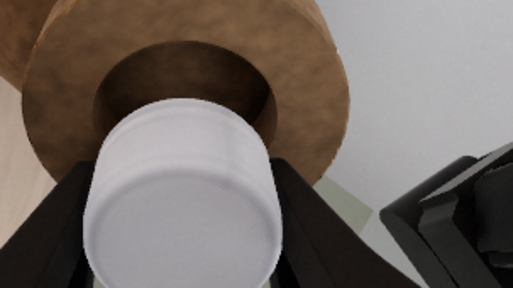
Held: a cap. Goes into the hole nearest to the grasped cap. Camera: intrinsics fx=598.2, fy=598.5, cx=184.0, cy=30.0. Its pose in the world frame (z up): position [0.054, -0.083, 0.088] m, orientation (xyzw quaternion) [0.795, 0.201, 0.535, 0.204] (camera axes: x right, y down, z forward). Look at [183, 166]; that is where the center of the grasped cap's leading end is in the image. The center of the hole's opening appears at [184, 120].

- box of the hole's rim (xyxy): [92, 40, 277, 189]
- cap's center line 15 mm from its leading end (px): [183, 220]
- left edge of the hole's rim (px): [92, 118]
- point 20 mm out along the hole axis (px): [182, 198]
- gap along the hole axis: 2 mm
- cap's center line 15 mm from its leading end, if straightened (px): [181, 226]
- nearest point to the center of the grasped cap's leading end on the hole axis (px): [184, 129]
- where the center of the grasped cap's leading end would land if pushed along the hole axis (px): [183, 157]

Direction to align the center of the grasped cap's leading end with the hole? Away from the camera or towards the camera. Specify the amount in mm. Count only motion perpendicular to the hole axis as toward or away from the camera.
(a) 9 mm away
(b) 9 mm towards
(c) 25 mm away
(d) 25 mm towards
b

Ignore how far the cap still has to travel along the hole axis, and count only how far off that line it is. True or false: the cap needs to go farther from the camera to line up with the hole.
False

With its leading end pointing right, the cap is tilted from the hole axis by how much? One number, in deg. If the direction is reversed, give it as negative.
-1

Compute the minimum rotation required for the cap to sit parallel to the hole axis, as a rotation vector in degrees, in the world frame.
[2, 2, 5]

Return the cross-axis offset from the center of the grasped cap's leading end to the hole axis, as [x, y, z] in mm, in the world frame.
[-4.8, 7.1, -2.6]

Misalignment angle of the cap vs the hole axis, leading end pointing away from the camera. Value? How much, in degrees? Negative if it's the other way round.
6

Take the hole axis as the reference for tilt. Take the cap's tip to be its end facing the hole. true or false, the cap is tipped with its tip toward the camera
false

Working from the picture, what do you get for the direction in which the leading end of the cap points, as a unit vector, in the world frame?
[0.82, 0.23, -0.53]

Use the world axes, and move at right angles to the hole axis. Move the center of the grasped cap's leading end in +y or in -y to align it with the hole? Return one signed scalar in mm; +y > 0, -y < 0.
7
